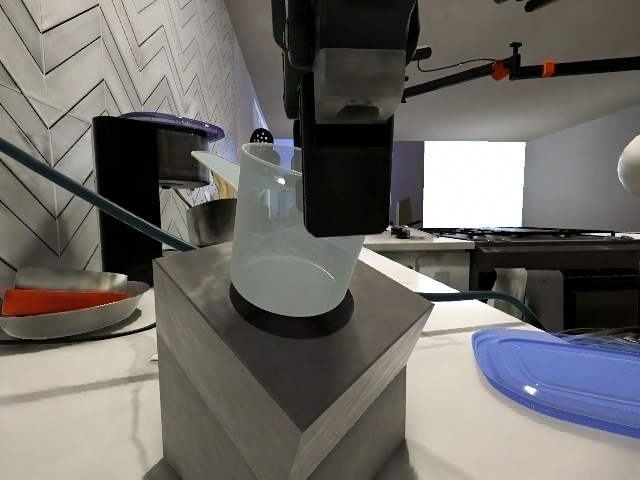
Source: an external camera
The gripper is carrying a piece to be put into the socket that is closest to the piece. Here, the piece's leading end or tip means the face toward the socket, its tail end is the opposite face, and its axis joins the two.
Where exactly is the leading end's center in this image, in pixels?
(289,281)
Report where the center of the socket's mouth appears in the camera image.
(294,291)
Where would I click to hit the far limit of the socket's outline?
(299,260)
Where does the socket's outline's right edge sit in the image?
(354,302)
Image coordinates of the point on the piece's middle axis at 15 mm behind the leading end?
(296,247)
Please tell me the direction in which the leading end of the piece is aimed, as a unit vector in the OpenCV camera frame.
[-0.23, 0.89, 0.40]
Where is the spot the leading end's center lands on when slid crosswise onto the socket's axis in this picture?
(294,288)
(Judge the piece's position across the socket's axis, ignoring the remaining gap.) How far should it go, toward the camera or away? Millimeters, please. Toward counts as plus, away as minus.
+4 mm
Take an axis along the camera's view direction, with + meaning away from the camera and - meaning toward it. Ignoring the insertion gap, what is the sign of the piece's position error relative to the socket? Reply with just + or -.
+
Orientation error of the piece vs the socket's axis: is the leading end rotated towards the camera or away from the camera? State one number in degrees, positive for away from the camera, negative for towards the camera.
-2
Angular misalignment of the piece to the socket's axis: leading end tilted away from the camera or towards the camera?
Towards
